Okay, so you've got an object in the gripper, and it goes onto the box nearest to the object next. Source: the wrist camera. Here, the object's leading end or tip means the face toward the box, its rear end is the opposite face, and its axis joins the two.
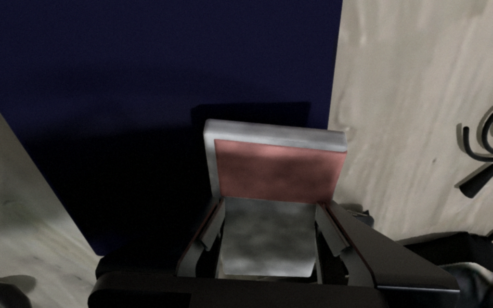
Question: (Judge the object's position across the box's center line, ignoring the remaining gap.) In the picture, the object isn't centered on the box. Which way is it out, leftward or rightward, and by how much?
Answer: Rightward, 28.1 mm

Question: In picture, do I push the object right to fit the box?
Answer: No

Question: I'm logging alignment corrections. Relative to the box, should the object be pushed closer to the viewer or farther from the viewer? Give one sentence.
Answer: It should be pushed closer to the viewer.

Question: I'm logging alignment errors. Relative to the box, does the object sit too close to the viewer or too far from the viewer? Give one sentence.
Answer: It sits too far from the viewer.

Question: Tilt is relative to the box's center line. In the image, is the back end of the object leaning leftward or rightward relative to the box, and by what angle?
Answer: Leftward, 15°

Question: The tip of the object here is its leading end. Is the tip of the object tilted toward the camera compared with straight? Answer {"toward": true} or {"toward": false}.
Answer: {"toward": false}

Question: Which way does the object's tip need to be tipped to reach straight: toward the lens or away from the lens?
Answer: Toward the lens, by 7°.

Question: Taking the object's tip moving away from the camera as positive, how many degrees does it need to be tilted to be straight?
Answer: -7°
